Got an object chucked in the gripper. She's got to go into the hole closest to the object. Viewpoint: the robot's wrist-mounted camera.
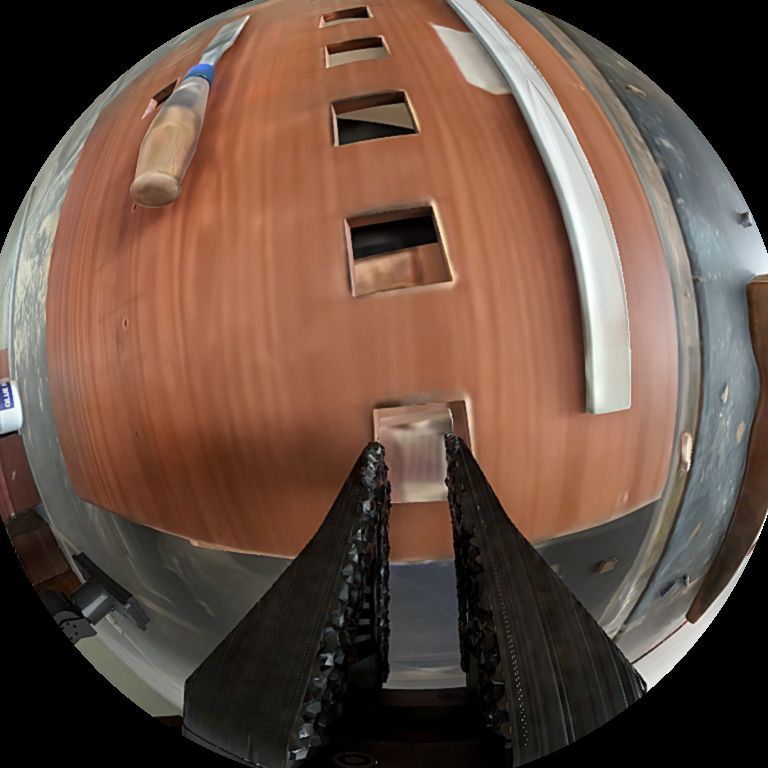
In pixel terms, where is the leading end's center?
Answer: (416, 454)

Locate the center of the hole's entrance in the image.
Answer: (421, 445)

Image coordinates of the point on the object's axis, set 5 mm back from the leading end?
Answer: (416, 464)

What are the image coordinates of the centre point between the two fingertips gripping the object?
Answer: (414, 450)

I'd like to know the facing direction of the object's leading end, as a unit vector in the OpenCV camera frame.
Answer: [0.09, -0.42, 0.90]

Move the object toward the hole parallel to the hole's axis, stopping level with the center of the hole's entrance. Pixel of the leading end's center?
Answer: (415, 442)

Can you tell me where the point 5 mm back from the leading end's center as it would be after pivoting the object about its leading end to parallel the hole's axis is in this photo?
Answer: (416, 460)

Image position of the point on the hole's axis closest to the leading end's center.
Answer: (423, 457)

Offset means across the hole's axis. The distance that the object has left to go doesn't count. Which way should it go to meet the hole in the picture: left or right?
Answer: Right

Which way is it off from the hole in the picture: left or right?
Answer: Left

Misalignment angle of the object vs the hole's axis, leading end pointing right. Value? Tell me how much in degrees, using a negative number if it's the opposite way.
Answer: 2

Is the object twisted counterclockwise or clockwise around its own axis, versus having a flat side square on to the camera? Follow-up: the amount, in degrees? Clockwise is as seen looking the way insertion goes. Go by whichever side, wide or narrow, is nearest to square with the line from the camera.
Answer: counterclockwise, 4°

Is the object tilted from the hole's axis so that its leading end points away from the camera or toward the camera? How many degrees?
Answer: toward, 18°

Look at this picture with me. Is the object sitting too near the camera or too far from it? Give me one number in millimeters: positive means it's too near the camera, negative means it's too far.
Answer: +1.1 mm
